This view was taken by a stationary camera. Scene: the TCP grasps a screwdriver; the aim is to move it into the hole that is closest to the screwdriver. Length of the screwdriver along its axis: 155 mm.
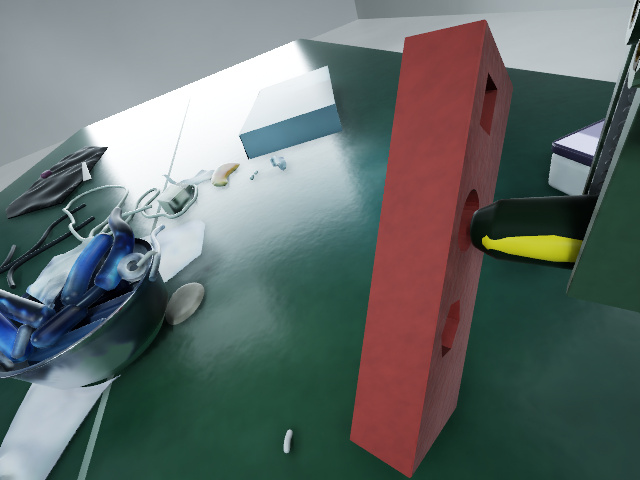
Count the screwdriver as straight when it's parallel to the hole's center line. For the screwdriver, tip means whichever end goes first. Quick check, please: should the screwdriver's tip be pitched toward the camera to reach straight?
Yes
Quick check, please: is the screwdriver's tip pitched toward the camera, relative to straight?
No
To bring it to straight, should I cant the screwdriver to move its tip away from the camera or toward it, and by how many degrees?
Tip toward the camera, 4°
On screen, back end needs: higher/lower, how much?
Lower, 6°
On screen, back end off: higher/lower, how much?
Higher, 6°
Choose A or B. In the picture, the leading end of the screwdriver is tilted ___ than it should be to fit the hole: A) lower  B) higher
A
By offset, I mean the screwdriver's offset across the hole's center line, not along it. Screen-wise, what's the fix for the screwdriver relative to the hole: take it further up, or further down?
Take it further up on the screen.
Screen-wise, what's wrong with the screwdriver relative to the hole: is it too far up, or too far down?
It's too far down on the screen.
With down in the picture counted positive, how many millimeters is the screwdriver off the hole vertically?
2.5 mm
